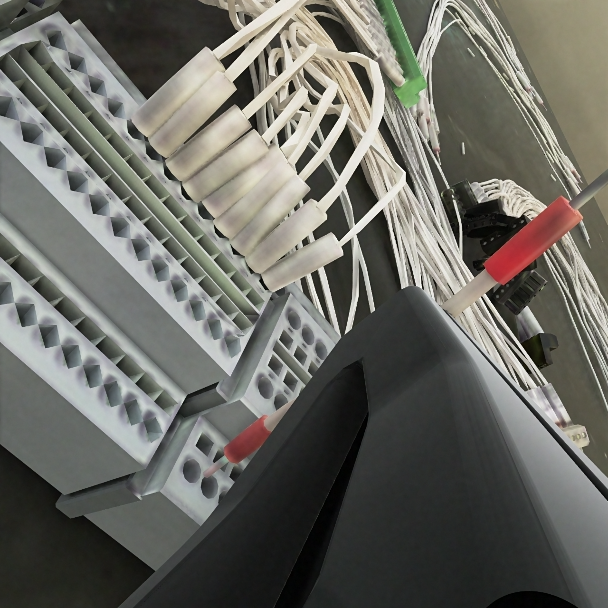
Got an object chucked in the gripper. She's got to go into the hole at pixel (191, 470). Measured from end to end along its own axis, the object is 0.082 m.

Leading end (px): [205, 474]
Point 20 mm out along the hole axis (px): [268, 447]
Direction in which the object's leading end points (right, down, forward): [-0.64, 0.56, 0.53]
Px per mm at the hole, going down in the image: 5.4
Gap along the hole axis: 0.0099 m
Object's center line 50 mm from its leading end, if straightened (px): [465, 399]
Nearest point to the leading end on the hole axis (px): [227, 460]
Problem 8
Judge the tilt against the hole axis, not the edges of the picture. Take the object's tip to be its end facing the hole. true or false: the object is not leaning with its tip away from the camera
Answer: false
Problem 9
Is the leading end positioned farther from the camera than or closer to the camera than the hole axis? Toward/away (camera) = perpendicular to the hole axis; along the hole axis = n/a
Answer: Closer
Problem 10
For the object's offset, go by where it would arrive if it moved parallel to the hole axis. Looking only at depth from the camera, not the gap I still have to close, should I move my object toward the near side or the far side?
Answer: Toward the far side.
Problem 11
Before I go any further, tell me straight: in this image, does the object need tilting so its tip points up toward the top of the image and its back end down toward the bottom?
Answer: Yes
